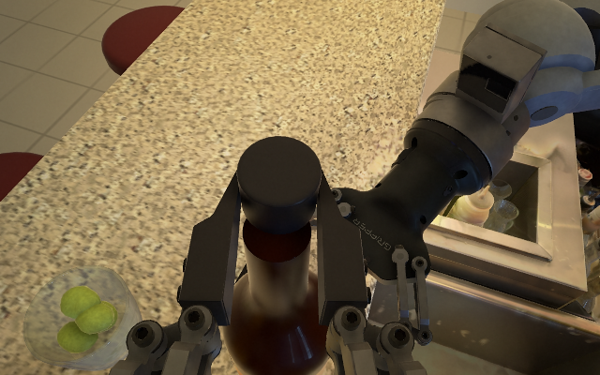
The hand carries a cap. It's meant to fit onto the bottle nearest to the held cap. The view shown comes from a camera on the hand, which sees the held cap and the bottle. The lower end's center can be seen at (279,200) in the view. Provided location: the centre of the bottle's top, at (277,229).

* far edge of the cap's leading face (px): (278,168)
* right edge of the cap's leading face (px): (316,199)
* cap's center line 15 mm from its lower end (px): (279,181)
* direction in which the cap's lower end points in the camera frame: [-0.05, 0.50, 0.86]
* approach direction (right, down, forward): [-0.03, 0.57, 0.82]
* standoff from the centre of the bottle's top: 3 mm
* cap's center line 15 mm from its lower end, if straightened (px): (278,178)
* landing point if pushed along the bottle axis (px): (279,203)
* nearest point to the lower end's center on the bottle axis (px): (276,225)
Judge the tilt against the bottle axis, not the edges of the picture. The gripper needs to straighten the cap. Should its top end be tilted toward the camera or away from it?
away
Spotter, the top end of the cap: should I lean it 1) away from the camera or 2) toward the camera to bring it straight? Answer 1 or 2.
1
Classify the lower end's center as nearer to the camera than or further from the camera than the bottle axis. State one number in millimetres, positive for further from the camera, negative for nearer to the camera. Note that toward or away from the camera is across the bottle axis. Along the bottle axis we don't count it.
12
